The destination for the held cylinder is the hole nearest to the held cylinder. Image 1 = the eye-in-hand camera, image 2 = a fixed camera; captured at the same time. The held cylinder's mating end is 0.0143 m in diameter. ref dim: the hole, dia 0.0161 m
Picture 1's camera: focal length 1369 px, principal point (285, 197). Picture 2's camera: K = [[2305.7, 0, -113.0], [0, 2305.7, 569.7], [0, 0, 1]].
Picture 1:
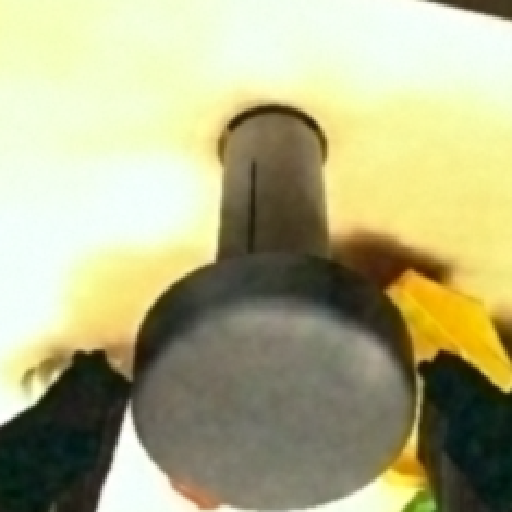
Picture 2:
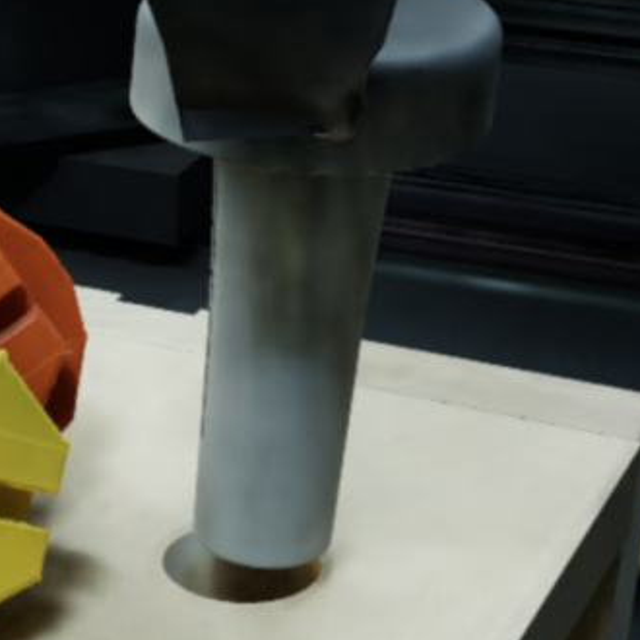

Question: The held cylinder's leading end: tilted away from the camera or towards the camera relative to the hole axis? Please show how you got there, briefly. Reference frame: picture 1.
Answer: Leading end at (273, 153)
50 mm back along its center line: (273, 388)
If it were straight, that would be at (274, 404)
The difference has a component of 15.5 px towards the camera
At about 6.08 px/mm, that's 15.5 / 6.08 = 2.5 mm
Its back end leans asin(2.5 / 50) = 3° that way, so its leading end points away from the camera
=> away
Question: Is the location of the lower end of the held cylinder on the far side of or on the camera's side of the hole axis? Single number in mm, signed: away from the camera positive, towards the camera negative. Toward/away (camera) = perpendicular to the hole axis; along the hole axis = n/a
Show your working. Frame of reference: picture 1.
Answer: Picture 1: leading end at (273, 153), hole at (272, 150)
Picture 2: leading end at (261, 534), hole at (241, 561)
Let g be the gap along the axis, d the offset away from picture 1's camera, and s the offset to the right in picture 1
s ≈ 0.1 mm
In picture 1 it looks 0.4 mm out along the axis: 0.58 g + 0.81 d = 0.4
In picture 2 it looks 2.8 mm out along the axis: 0.86 g + 0.06 d - 0.5 s = 2.8
Solving: g = 3.5 mm, d = -2.0 mm
=> -2.0
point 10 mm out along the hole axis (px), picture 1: (272, 191)
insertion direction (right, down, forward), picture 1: [-0.01, -0.61, 0.79]
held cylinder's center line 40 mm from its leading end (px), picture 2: (302, 163)
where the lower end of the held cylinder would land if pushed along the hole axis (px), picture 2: (260, 564)
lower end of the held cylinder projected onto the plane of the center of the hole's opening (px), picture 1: (273, 139)
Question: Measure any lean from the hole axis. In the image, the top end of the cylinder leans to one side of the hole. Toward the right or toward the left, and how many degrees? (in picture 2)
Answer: Toward the right, 3°
